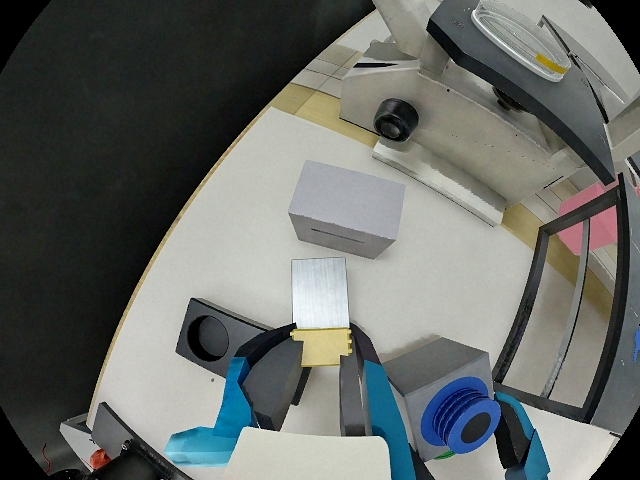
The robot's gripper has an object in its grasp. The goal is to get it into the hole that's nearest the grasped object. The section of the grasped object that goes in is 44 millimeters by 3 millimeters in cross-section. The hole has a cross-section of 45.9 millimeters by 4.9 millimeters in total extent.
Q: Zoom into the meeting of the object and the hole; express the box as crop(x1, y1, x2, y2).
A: crop(210, 190, 420, 400)
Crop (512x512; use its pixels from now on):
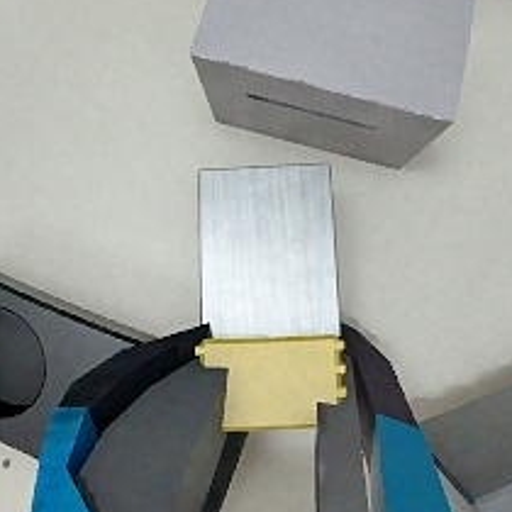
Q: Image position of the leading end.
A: (264, 166)
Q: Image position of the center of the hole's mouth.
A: (311, 112)
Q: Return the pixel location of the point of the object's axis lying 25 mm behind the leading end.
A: (267, 241)
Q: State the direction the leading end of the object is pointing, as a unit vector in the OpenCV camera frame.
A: [-0.04, -0.94, 0.35]
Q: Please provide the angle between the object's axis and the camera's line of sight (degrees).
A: 74
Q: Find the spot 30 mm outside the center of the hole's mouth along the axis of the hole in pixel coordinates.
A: (288, 196)
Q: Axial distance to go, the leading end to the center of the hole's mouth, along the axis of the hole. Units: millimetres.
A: 23 mm
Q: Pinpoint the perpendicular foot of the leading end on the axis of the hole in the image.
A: (294, 175)
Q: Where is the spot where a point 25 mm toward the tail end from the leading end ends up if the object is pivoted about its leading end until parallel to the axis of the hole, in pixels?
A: (243, 239)
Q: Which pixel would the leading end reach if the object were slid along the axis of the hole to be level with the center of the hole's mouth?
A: (282, 103)
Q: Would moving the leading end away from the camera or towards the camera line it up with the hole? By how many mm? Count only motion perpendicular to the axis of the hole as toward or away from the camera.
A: Unclear from this view: probably between 6 mm towards and 8 mm away. I'd look again from closer, or from another side.
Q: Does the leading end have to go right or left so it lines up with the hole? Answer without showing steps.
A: right
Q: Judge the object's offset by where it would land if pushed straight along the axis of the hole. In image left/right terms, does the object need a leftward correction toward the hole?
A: No
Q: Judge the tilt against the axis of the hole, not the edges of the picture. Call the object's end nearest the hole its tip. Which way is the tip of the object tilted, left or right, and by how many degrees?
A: Left, 17 degrees
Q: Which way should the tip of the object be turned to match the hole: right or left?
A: Right
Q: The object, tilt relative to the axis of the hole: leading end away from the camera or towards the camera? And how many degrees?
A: 7° away
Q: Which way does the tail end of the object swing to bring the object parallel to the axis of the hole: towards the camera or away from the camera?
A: away
